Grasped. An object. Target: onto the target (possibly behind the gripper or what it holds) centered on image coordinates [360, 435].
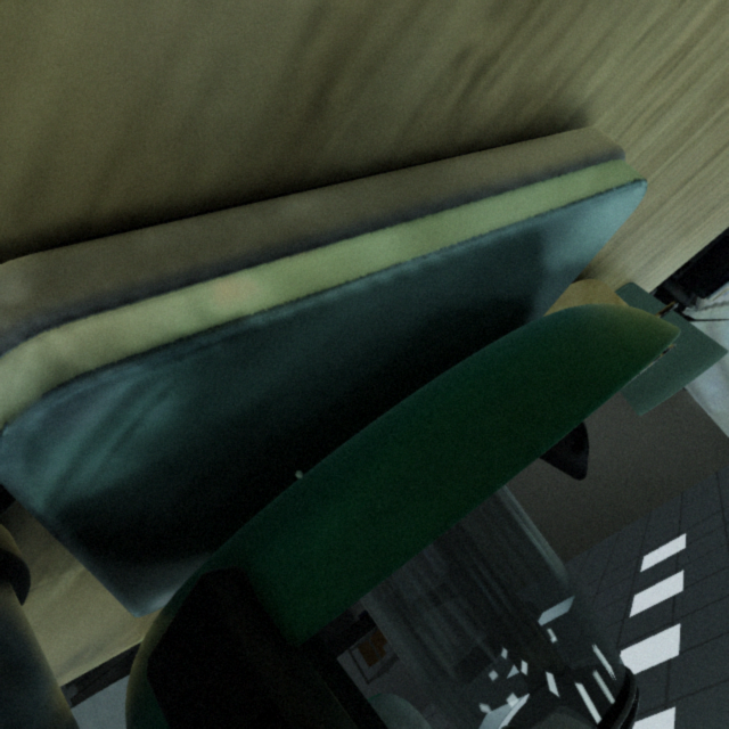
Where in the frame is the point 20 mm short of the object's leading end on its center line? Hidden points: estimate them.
[416, 517]
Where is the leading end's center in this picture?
[379, 467]
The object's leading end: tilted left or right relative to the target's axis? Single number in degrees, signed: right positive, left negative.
-1
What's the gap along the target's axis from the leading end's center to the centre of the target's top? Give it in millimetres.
7 mm
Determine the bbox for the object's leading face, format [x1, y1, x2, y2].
[155, 307, 564, 620]
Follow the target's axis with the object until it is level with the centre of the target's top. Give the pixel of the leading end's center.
[367, 450]
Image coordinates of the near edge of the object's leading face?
[352, 429]
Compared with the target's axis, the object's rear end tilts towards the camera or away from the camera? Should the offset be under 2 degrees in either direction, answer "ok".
Away
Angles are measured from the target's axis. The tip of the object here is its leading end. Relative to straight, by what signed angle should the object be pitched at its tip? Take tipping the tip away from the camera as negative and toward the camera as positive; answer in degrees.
-3°
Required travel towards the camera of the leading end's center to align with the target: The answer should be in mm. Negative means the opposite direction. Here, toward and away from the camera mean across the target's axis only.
25
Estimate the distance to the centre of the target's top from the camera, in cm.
14.5 cm
